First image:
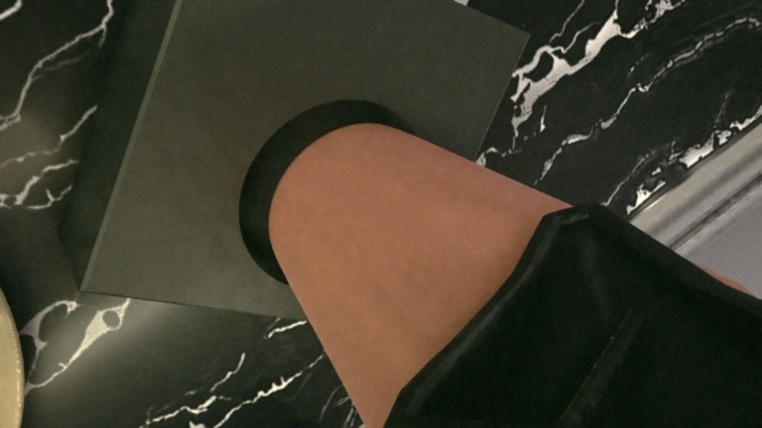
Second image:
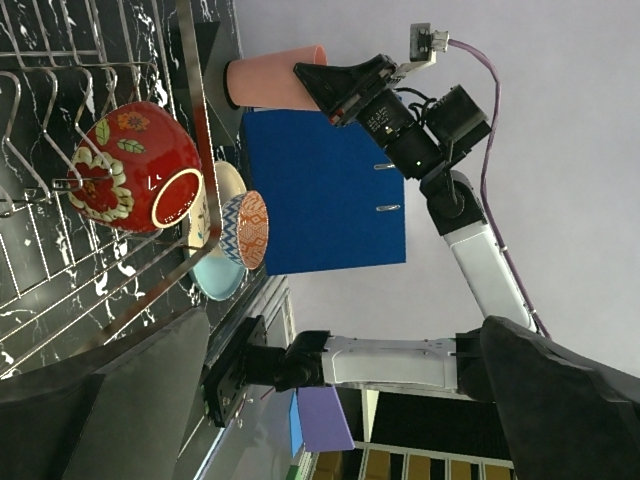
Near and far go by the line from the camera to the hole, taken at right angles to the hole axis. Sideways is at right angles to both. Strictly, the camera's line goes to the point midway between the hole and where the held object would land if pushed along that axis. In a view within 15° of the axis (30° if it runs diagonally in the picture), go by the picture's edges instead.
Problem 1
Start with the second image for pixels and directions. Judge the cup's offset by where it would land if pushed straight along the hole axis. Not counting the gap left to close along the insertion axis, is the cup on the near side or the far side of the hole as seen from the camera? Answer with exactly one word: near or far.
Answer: far
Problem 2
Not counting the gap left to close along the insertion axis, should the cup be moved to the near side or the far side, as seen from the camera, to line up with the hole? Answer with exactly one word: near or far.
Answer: near
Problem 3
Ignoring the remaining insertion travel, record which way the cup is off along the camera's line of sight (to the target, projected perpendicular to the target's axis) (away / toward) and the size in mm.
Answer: Away, 6.1 mm
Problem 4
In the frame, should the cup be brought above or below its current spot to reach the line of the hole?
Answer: Below
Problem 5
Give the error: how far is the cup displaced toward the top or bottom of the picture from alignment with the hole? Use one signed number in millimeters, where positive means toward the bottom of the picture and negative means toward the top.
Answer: -3.4 mm
